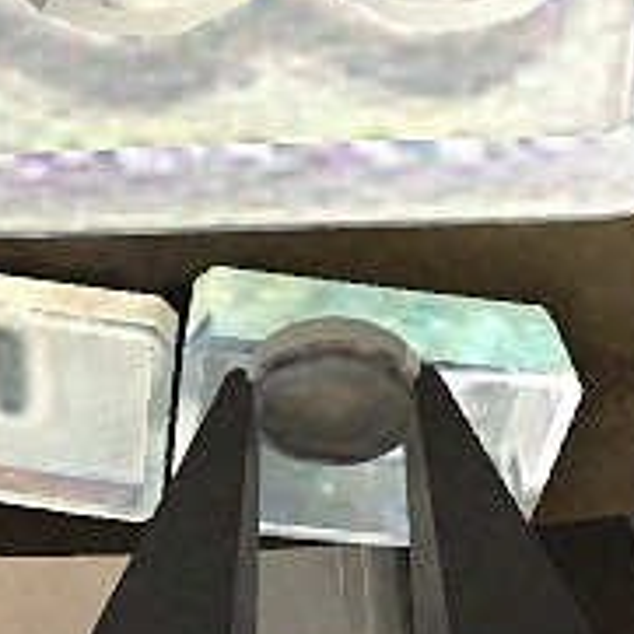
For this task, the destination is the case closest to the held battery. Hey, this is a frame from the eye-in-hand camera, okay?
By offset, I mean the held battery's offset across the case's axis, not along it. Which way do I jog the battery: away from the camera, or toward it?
away

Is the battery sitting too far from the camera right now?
No

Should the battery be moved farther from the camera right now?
Yes

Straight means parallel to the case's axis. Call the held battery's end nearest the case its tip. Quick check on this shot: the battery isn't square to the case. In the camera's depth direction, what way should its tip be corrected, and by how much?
Away from the camera, 8°

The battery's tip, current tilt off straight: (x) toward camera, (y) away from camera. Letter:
x

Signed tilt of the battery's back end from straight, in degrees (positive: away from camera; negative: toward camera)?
+8°

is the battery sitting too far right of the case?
no

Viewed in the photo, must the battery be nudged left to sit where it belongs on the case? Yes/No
No
